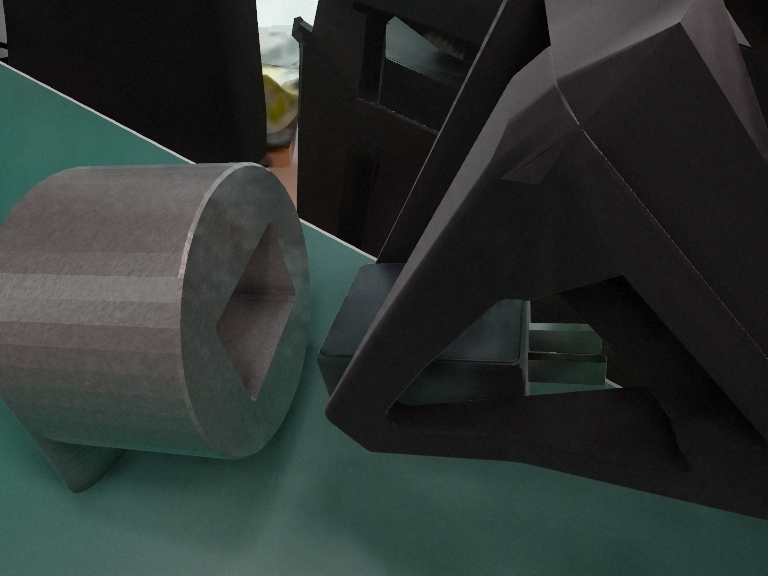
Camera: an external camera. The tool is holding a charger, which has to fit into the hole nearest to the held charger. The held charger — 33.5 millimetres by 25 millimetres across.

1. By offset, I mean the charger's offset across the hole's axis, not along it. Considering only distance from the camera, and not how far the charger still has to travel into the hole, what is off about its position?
It is too far from the camera
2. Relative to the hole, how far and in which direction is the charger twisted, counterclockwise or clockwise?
It's twisted 8° clockwise.
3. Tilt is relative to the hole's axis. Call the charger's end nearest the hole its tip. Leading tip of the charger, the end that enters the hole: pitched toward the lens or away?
Away
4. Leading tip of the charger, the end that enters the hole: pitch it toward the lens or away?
Toward the lens
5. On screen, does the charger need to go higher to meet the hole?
Yes
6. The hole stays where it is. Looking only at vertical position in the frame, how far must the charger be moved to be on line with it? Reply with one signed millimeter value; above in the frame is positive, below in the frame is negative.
+7 mm
